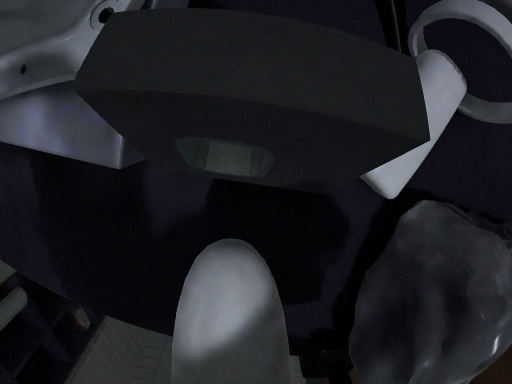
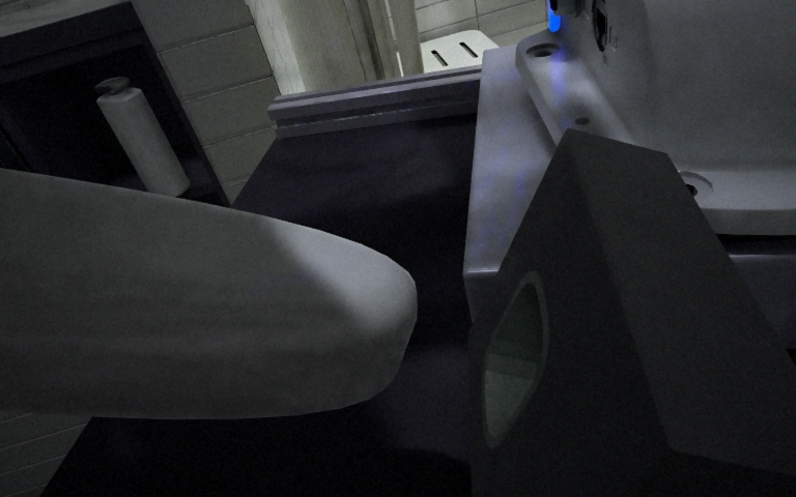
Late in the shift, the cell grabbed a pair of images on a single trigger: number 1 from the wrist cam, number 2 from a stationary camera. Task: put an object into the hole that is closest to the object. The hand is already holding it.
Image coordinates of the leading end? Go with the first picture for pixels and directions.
(230, 239)
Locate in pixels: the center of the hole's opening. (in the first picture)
(224, 161)
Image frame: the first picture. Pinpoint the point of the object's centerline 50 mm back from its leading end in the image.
(231, 372)
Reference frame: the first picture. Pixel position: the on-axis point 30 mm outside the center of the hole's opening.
(212, 240)
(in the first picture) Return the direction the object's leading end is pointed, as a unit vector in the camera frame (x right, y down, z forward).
[0.01, -0.99, 0.16]
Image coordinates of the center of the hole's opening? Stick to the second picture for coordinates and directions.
(510, 359)
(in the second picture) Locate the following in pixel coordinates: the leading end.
(407, 333)
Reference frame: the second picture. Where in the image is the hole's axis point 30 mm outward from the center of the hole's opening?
(394, 333)
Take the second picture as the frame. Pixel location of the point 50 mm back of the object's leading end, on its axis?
(178, 307)
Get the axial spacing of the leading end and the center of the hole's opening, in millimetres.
28.3 mm
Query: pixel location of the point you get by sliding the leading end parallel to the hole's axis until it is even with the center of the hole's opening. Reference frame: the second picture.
(525, 359)
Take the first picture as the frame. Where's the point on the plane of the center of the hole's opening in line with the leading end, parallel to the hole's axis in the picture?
(243, 156)
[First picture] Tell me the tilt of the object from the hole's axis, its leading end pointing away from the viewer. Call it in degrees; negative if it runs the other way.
-0.2
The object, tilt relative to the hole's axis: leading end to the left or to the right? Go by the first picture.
Left
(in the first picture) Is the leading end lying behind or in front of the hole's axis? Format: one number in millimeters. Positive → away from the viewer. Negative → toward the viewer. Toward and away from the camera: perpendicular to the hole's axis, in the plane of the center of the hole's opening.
-8.9
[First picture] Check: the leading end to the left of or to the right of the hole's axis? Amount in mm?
Right, 6.2 mm
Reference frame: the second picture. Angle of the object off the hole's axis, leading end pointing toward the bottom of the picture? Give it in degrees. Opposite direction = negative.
-5.7
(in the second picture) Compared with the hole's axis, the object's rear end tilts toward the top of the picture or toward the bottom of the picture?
Down
